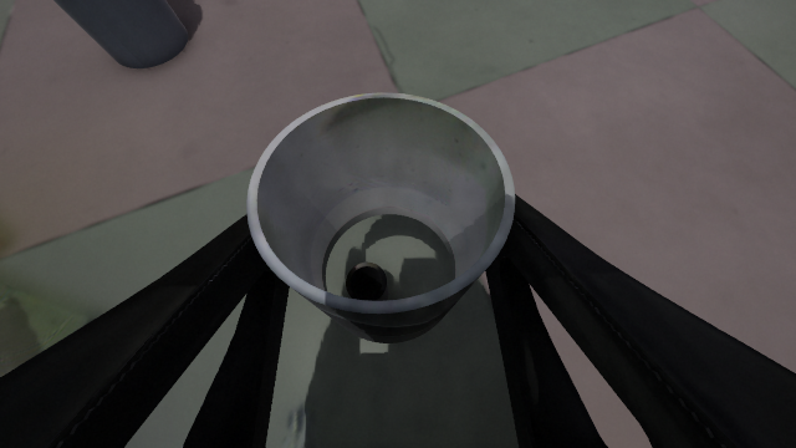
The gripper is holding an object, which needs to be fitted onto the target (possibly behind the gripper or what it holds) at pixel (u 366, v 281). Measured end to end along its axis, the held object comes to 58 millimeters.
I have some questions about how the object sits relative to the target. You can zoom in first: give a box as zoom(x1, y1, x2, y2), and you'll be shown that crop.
zoom(300, 180, 540, 420)
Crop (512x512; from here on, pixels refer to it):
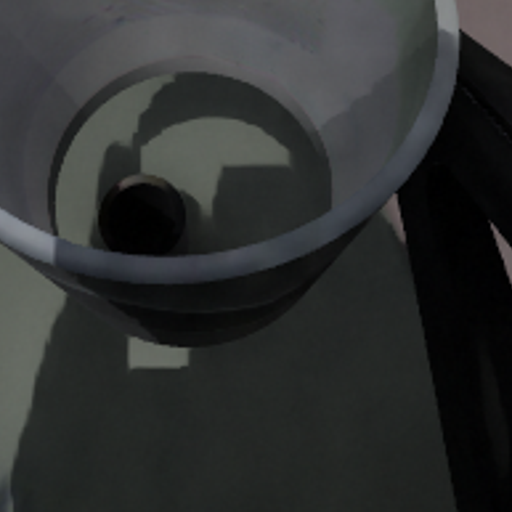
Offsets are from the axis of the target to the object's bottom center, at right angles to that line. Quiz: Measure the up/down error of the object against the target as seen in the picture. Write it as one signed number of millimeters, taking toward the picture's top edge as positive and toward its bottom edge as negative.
+3 mm
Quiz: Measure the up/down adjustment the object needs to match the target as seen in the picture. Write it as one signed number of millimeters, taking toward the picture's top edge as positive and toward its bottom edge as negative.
-3 mm
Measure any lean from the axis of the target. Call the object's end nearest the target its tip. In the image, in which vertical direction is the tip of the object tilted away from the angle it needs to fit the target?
Down
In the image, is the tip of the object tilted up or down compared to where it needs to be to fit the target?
down
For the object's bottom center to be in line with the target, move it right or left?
Left
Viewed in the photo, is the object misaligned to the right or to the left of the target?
Right
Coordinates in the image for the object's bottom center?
(191, 189)
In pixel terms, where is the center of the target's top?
(141, 216)
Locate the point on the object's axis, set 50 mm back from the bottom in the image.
(178, 39)
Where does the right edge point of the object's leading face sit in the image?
(336, 189)
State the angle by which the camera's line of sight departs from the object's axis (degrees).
19°
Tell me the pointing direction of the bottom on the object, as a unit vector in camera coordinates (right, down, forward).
[0.00, 0.47, 0.88]
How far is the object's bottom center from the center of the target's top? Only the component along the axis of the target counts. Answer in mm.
Hard to tell from nearly end-on: probably 9 to 23 mm. A side view would help.
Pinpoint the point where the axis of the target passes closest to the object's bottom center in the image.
(134, 203)
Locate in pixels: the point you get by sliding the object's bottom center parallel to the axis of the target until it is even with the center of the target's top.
(192, 203)
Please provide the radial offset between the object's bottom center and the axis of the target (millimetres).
11 mm
